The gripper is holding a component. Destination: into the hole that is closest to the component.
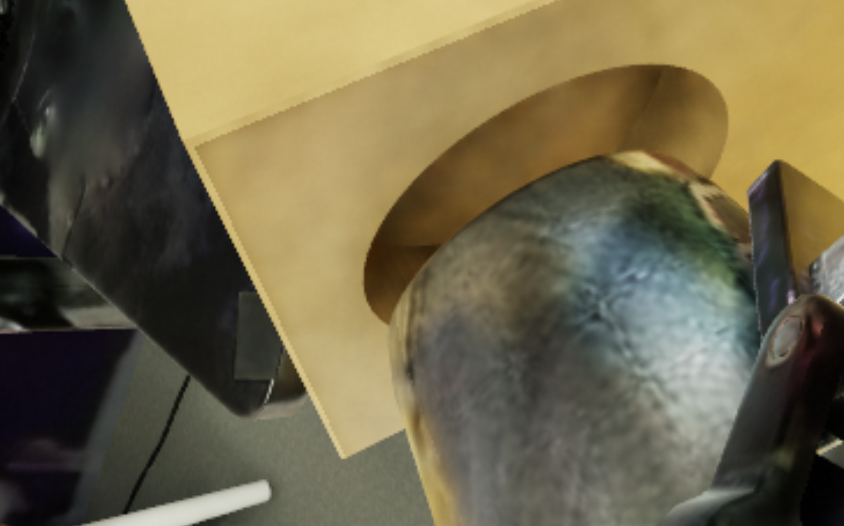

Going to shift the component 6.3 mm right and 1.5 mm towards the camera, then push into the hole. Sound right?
No. Swing the component's rear end 2 degrees left and 3 degrees towards the camera, pivoting on its leading end. Then make that move, and guide it straight in.
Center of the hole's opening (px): (555, 212)
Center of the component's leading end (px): (540, 261)
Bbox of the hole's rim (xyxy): [364, 64, 727, 337]
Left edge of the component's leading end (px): (394, 356)
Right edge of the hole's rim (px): (727, 108)
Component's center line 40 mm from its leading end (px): (672, 467)
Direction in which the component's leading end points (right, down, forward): [-0.51, -0.72, 0.48]
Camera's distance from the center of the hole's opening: 19.9 cm
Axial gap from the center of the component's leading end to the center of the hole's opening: 5.8 mm
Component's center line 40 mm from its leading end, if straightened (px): (662, 470)
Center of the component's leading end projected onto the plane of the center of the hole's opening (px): (525, 235)
